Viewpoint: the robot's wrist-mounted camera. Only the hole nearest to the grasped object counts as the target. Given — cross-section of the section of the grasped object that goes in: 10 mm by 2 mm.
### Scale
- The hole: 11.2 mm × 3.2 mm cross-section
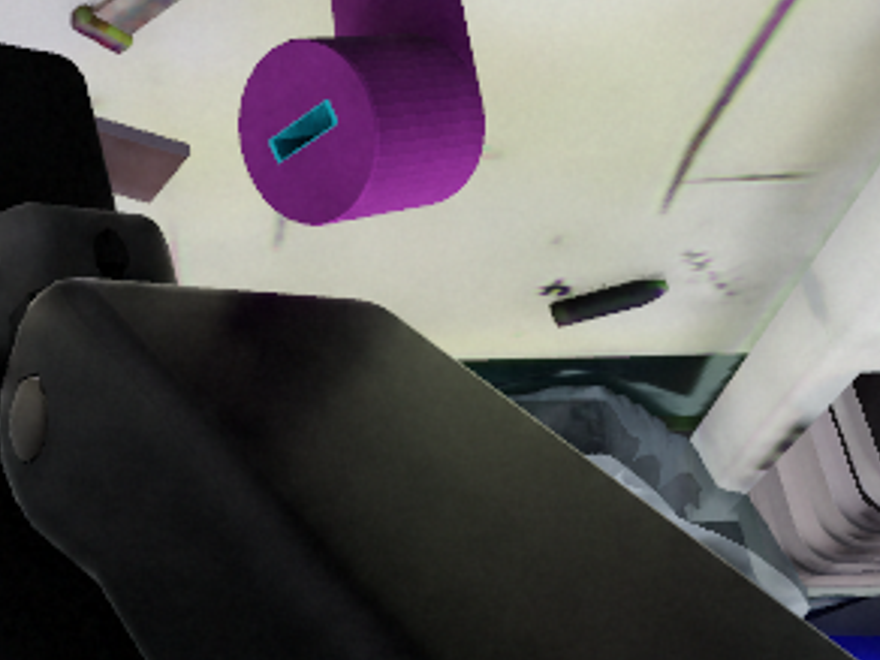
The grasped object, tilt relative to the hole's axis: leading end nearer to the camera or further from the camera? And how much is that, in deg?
14° nearer

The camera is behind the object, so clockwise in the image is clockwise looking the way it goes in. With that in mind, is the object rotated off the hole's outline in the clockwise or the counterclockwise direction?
It's rotated off in the counterclockwise direction.

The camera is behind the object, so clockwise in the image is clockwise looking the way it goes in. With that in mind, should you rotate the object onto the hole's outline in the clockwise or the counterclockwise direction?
Rotate it in the clockwise direction.

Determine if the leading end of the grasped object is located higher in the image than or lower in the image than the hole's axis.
Lower

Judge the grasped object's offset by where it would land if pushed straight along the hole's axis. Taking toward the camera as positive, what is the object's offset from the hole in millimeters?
1.0 mm

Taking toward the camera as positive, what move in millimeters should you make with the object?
-1.0 mm

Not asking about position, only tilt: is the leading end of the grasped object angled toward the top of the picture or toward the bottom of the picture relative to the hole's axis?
Down

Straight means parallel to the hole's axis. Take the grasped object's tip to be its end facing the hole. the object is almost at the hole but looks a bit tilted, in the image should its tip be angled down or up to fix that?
its tip should be angled up.
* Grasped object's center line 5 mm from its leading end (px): [132, 164]
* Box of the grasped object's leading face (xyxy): [149, 144, 191, 205]
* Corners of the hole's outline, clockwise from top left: [272, 139], [324, 102], [334, 124], [280, 160]
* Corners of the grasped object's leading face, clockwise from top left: [189, 144], [191, 157], [150, 205], [149, 192]
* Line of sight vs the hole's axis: 43°
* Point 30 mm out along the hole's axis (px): [125, 152]
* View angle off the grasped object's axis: 66°
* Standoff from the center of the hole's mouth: 24.5 mm
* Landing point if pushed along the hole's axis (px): [311, 156]
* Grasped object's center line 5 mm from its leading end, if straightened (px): [137, 179]
